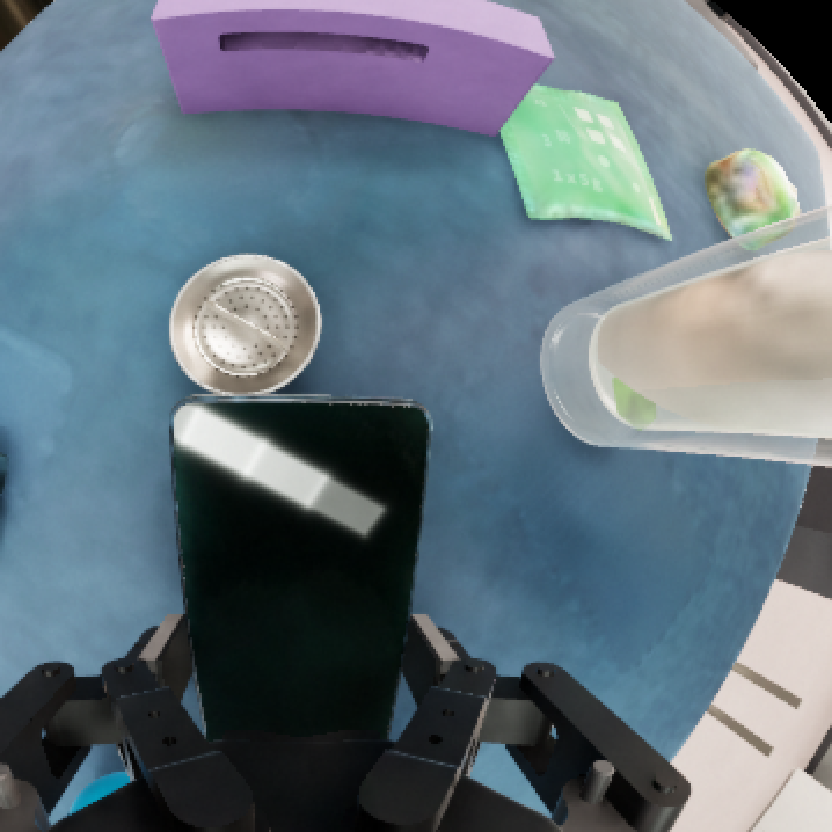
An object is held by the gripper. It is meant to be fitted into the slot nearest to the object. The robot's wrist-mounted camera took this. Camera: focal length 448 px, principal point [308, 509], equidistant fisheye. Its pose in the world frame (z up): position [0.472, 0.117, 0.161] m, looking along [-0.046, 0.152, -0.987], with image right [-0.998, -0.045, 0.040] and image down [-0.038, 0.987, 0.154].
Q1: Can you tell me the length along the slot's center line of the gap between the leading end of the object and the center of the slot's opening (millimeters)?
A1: 133.4 mm
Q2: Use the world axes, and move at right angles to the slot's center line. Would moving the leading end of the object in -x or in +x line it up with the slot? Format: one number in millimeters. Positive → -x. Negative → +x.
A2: 4.8
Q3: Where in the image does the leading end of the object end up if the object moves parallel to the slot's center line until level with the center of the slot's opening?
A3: [310, 48]
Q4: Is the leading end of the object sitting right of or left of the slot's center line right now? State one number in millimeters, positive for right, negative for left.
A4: -4.9
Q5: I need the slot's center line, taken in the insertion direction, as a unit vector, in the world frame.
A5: [0.02, -1.00, 0.00]
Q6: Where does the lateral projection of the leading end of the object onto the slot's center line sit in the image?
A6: [319, 393]
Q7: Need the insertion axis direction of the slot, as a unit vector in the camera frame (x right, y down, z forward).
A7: [0.02, -0.99, -0.15]
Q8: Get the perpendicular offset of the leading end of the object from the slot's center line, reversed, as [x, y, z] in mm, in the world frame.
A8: [-4.8, -0.1, 4.1]
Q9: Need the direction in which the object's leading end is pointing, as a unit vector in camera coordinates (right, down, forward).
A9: [0.02, -0.95, -0.33]
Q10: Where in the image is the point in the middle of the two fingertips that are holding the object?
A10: [297, 640]
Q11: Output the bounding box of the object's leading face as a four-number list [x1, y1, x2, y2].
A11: [175, 394, 425, 400]
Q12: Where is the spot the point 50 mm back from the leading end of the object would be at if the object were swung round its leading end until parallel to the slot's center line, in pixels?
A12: [297, 574]
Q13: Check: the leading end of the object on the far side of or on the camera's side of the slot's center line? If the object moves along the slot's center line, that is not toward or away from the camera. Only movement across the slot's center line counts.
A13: far side
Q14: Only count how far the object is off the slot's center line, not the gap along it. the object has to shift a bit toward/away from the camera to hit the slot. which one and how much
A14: toward, 3.9 mm
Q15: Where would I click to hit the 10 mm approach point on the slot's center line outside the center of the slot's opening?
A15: [324, 57]
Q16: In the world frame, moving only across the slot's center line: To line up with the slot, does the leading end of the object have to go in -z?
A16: no
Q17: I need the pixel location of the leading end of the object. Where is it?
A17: [300, 394]
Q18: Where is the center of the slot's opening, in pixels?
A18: [324, 42]
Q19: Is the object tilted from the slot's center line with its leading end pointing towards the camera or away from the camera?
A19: towards
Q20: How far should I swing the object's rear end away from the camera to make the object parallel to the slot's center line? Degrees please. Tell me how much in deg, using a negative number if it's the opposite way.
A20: -10
